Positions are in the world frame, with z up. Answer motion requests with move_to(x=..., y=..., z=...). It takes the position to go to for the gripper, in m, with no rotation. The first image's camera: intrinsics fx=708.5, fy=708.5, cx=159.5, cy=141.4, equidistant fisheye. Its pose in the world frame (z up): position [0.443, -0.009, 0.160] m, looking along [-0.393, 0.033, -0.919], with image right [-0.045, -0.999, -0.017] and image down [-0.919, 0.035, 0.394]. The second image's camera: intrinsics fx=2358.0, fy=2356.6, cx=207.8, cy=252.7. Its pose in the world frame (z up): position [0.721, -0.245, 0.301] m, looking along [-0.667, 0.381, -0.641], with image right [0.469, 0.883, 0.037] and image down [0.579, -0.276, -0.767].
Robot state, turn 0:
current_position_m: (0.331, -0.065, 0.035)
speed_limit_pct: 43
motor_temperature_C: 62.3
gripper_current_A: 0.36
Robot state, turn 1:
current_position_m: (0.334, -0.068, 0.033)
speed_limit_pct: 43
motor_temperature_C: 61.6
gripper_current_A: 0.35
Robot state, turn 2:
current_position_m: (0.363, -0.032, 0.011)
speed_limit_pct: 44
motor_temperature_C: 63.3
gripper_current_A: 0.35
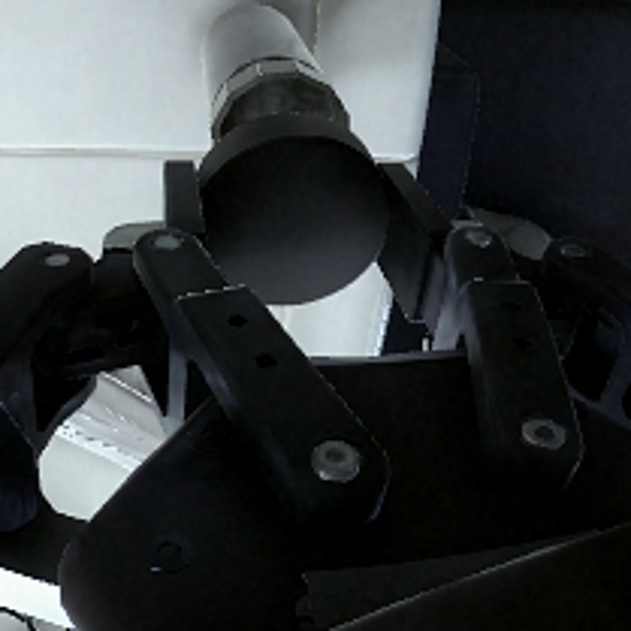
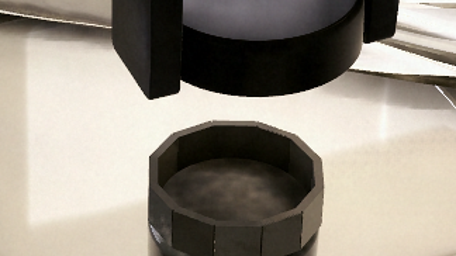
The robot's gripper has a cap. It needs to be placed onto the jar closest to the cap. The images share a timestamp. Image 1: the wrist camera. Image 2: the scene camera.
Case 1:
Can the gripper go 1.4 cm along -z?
move_to(x=0.363, y=-0.032, z=-0.003)
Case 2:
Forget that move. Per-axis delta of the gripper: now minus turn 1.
(0.029, 0.036, -0.022)
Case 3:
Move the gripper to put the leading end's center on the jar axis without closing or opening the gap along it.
move_to(x=0.364, y=-0.036, z=0.011)
